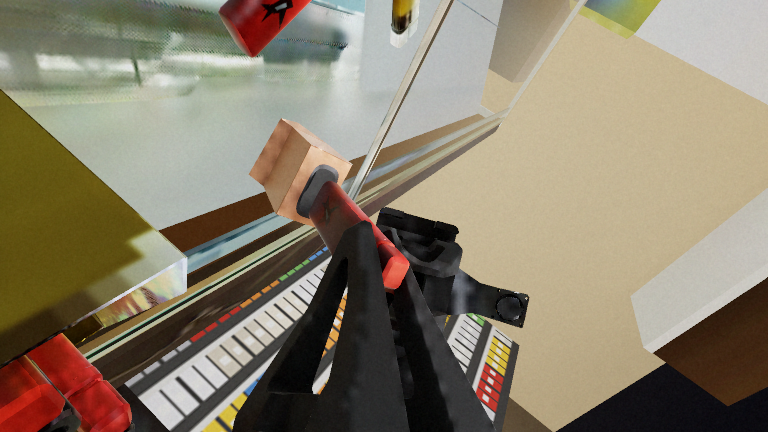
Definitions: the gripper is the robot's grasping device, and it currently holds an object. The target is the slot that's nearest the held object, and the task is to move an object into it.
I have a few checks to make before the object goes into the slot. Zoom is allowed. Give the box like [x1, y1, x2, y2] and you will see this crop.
[280, 150, 380, 250]
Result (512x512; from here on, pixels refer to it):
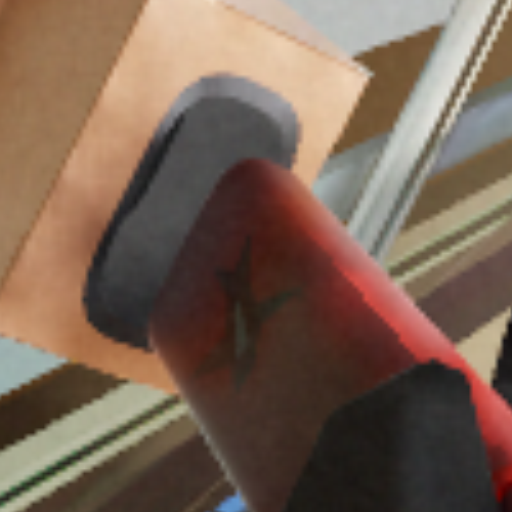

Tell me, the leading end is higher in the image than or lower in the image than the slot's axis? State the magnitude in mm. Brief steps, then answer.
Leading end at x=220, y=256, slot at x=192, y=216
Gap along the axis ≈ 1.9 mm
Pushed straight in, it lands at x=215, y=249
Its miss has a component of 36.6 px down in the image
Scale that way ≈ 8.92 px/mm
Offset = 36.6 / 8.92 = 4.1 mm
So: lower, 4.1 mm

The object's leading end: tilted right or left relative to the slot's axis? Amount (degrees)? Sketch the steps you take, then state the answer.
Leading end at x=220, y=256
30 mm back along its center line: x=314, y=384
If it were straight, that would be at x=317, y=382
The difference has a component of 3.0 px left
At about 10.84 px/mm, that's 3.0 / 10.84 = 0.3 mm
Its rear end leans asin(0.3 / 30) = 1° that way, so its leading end points right
So: right, 1°

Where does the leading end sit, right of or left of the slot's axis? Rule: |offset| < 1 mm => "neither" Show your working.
Leading end at x=220, y=256, slot at x=192, y=216
Gap along the axis ≈ 1.9 mm
Pushed straight in, it lands at x=215, y=249
Its miss has a component of 19.9 px right
Scale that way ≈ 9.58 px/mm
Offset = 19.9 / 9.58 = 2.1 mm
So: right
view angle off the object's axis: 28°
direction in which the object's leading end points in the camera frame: [-0.42, -0.42, 0.81]
